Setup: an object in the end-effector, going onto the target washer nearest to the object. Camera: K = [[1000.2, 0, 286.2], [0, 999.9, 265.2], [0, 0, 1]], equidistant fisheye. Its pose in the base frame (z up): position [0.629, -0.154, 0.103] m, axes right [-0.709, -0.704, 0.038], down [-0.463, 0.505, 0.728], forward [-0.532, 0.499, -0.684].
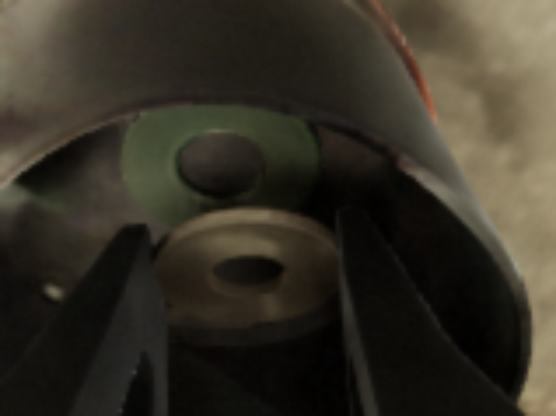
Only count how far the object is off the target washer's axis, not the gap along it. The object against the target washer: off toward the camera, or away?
away

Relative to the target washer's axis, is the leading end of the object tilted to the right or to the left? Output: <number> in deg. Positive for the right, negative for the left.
-1

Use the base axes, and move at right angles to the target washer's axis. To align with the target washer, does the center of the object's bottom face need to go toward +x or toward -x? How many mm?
+x, 4.0 mm

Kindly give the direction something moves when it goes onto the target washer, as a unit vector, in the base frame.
[0.00, 0.00, -1.00]

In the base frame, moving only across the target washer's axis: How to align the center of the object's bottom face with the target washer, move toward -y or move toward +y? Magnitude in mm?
+y, 0.4 mm

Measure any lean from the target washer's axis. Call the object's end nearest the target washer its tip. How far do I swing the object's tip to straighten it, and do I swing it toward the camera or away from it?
11°, away from the camera

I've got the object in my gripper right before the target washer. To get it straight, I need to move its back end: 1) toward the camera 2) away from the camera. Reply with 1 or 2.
1

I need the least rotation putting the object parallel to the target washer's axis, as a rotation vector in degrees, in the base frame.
[8, 8, 0]
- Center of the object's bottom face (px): [248, 263]
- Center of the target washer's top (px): [222, 166]
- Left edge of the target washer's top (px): [119, 167]
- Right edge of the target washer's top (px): [324, 166]
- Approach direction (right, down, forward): [-0.04, -0.73, 0.68]
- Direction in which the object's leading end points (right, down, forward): [-0.04, -0.85, 0.53]
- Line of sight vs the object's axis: 58°
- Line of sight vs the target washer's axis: 41°
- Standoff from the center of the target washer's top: 14.9 mm
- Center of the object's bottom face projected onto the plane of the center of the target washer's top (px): [247, 180]
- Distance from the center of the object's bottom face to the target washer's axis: 4.1 mm
